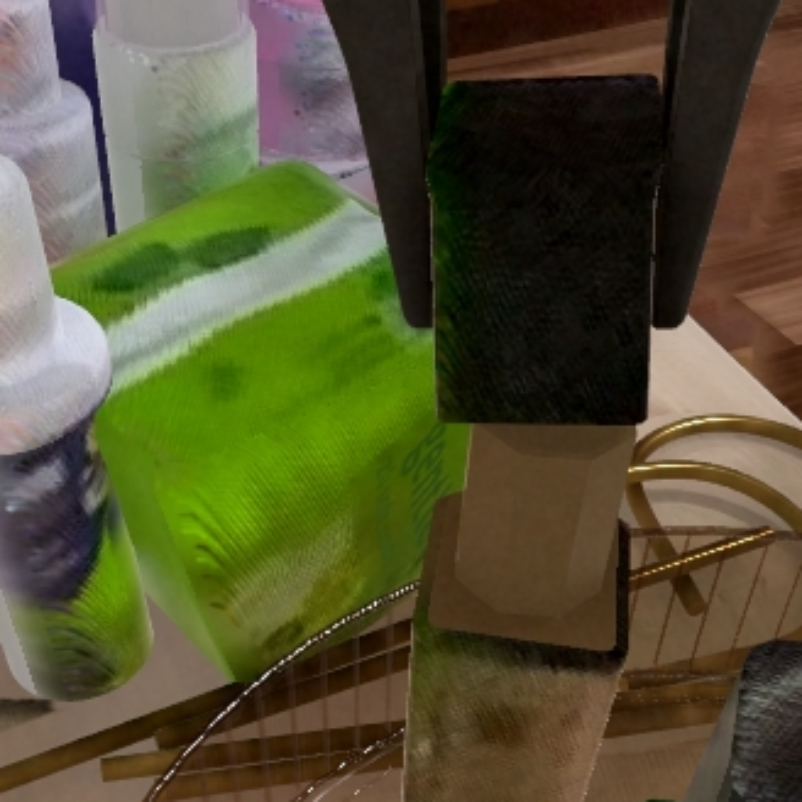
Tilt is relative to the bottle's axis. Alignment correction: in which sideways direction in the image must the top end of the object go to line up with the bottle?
Right
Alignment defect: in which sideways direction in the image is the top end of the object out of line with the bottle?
Left
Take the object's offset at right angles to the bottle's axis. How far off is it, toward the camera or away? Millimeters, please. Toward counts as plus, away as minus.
-6.7 mm
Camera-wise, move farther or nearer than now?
Nearer
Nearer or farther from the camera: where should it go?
nearer
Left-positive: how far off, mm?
2.5 mm
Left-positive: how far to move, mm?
-2.5 mm
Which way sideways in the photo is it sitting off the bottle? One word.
left
